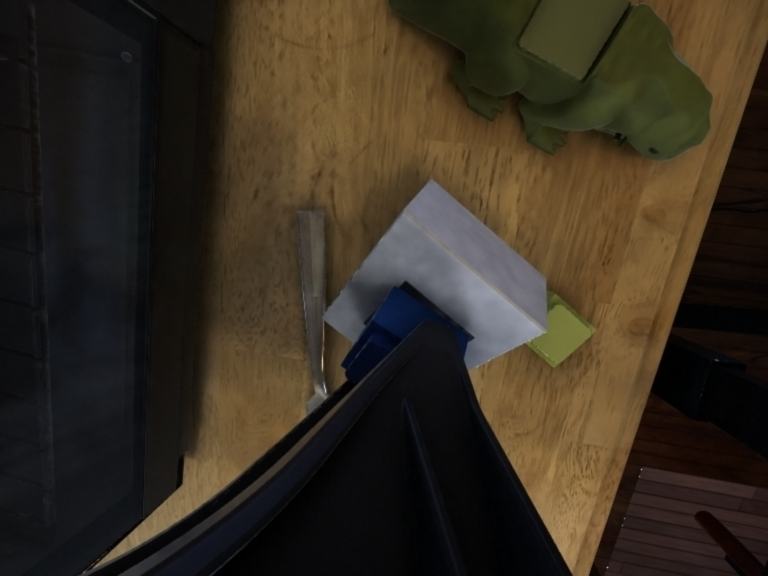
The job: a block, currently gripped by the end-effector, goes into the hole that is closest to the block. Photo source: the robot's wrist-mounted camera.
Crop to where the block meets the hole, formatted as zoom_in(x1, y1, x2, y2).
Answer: zoom_in(300, 160, 540, 400)
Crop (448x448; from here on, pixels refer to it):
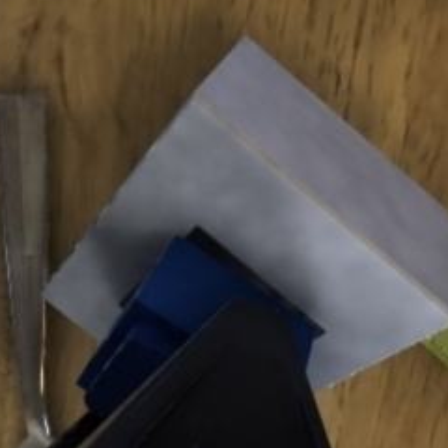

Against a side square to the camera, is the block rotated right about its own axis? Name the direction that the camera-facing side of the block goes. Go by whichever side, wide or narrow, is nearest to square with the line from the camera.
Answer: yes

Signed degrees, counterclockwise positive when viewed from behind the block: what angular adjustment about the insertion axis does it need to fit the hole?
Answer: -7

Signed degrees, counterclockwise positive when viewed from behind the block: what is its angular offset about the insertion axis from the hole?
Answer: +7

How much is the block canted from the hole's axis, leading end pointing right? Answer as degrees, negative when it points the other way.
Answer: -1

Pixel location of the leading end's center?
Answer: [207, 323]

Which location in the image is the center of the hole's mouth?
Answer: [213, 317]

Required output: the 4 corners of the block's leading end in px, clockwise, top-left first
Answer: [176, 233], [317, 327], [232, 398], [115, 320]

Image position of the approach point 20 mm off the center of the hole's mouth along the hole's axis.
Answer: [179, 389]

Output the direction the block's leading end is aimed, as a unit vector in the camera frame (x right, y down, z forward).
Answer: [0.37, -0.56, 0.74]

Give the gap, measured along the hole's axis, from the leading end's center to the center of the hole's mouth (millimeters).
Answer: 2

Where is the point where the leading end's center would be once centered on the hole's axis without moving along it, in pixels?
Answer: [209, 324]

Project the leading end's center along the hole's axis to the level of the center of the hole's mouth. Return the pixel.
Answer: [210, 316]
